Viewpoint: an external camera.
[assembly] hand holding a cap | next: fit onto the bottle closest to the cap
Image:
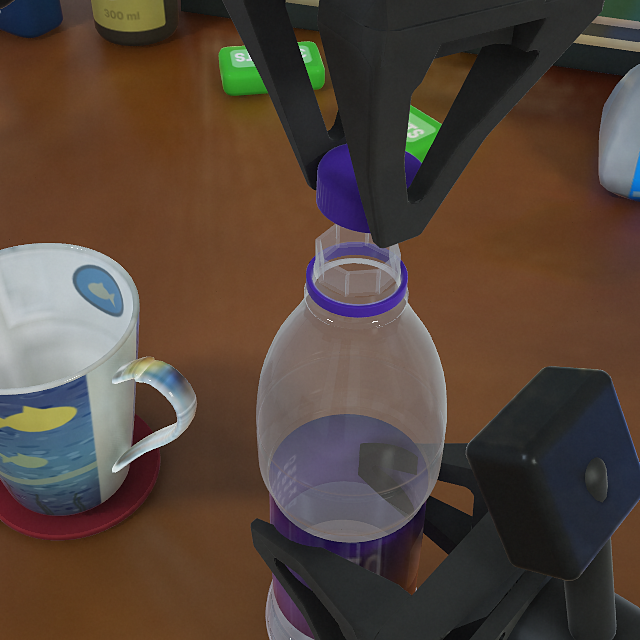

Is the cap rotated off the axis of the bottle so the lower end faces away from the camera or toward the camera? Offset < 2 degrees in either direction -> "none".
toward
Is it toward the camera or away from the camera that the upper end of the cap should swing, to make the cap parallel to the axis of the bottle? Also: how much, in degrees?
toward, 3 degrees
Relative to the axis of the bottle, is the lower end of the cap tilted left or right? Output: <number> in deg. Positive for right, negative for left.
-4
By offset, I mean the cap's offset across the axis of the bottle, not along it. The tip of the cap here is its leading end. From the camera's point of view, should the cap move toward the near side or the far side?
Toward the near side.
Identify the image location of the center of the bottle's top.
(358, 246)
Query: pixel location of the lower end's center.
(369, 203)
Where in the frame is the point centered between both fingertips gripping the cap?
(362, 211)
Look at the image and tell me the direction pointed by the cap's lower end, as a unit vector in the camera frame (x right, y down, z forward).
[-0.08, 0.76, 0.65]
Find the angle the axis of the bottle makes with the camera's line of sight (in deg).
51 degrees
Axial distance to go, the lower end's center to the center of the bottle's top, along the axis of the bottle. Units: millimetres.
10.2 mm
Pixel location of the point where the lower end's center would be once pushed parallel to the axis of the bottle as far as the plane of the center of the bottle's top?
(367, 232)
